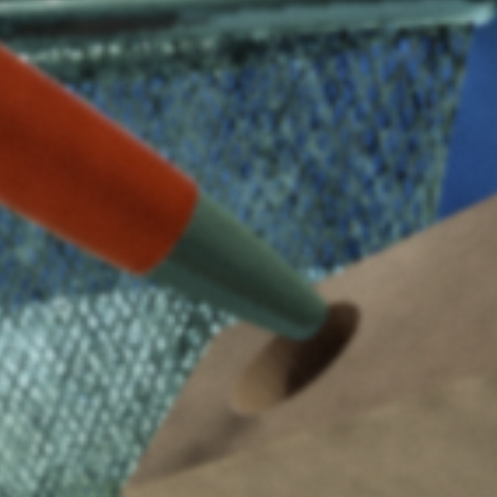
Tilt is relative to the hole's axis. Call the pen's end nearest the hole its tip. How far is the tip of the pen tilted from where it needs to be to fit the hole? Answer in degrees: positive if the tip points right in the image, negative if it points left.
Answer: +13°

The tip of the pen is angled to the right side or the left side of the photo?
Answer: It is angled to the right side.

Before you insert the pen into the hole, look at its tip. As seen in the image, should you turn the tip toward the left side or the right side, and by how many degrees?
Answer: The left side, 13 degrees

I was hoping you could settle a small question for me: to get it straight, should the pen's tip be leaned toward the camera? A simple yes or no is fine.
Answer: Yes

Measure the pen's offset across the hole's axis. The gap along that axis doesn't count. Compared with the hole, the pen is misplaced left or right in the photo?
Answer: Right

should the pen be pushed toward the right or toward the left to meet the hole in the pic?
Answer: toward the left
